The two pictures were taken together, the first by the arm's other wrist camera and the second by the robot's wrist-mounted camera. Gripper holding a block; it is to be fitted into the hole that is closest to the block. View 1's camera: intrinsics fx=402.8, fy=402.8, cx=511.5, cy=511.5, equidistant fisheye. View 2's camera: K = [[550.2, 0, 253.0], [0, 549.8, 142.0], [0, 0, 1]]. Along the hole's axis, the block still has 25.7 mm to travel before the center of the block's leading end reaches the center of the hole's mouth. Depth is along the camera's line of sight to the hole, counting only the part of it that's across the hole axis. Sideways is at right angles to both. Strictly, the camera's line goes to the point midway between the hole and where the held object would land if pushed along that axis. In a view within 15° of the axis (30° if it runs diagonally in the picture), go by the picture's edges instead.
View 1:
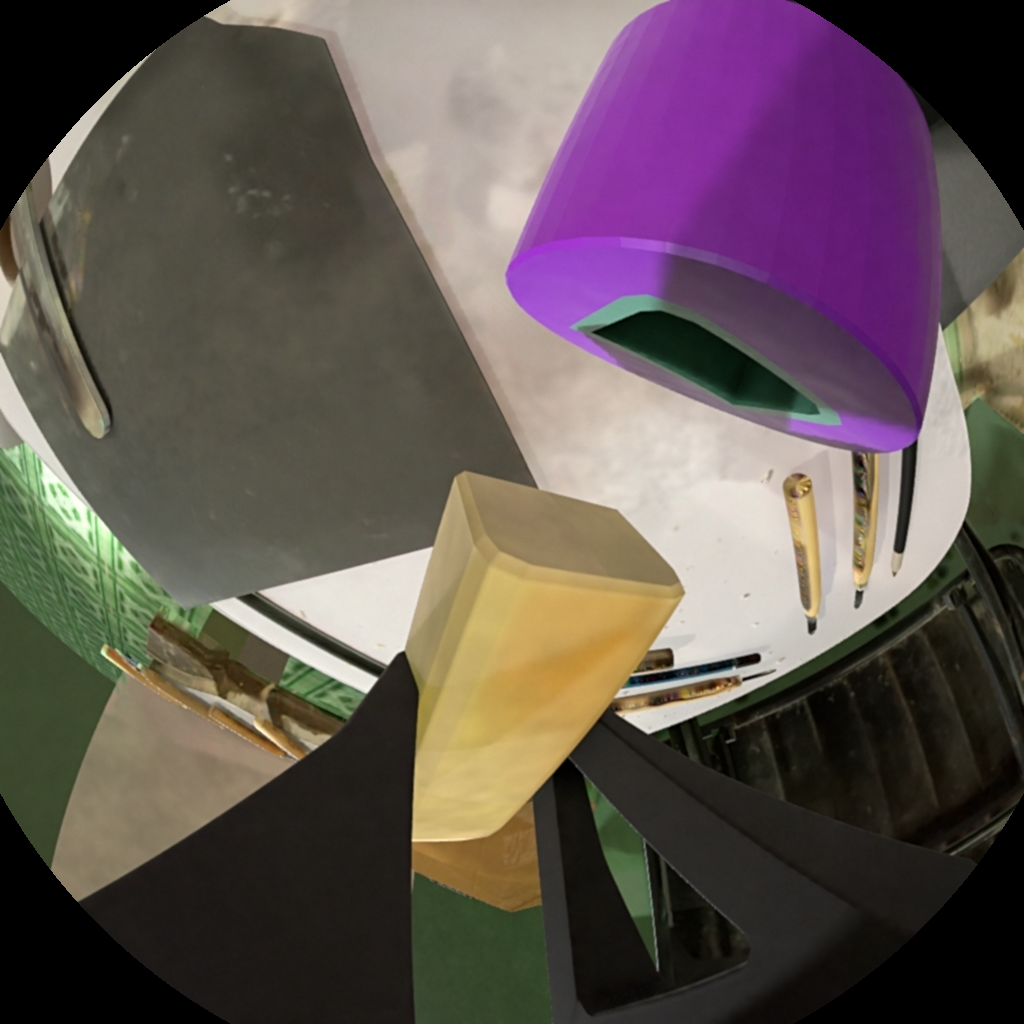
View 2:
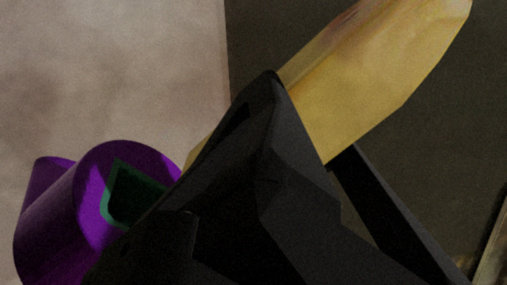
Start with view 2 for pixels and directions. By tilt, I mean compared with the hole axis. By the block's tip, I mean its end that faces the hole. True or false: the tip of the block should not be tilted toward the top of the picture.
False

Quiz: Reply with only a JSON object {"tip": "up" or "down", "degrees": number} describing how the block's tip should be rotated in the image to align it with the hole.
{"tip": "up", "degrees": 4.7}
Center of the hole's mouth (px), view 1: (708, 367)
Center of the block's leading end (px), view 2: (210, 195)
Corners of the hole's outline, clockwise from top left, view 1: (590, 332), (660, 303), (833, 419), (733, 404)
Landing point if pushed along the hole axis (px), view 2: (166, 224)
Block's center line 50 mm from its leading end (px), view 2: (314, 108)
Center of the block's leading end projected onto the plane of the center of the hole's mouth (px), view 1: (650, 329)
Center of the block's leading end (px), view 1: (574, 528)
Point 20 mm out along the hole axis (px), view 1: (656, 506)

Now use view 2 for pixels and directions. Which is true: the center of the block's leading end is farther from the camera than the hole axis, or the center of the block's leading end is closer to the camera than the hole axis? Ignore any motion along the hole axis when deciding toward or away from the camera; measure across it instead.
Farther

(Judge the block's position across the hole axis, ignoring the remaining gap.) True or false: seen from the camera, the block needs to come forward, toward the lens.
True
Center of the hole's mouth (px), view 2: (144, 206)

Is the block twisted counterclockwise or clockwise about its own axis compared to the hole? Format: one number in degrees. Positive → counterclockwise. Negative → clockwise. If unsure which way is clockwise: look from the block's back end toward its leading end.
-10.1

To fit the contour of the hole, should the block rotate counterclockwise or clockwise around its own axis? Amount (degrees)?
Counterclockwise, 10.1°
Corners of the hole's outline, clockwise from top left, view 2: (120, 164), (179, 199), (169, 248), (104, 214)

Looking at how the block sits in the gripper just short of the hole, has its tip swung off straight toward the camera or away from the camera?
Its tip has swung 6.0° toward the camera.

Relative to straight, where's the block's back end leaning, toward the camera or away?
It's leaning away from the camera.
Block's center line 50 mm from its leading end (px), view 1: (463, 752)

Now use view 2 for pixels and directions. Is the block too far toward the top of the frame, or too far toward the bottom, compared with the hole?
Too far toward the bottom

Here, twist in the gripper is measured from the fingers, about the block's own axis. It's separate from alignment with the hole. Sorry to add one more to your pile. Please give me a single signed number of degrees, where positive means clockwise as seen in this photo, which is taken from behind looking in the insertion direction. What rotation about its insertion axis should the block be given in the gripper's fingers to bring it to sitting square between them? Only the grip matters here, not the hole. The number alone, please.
-8.2
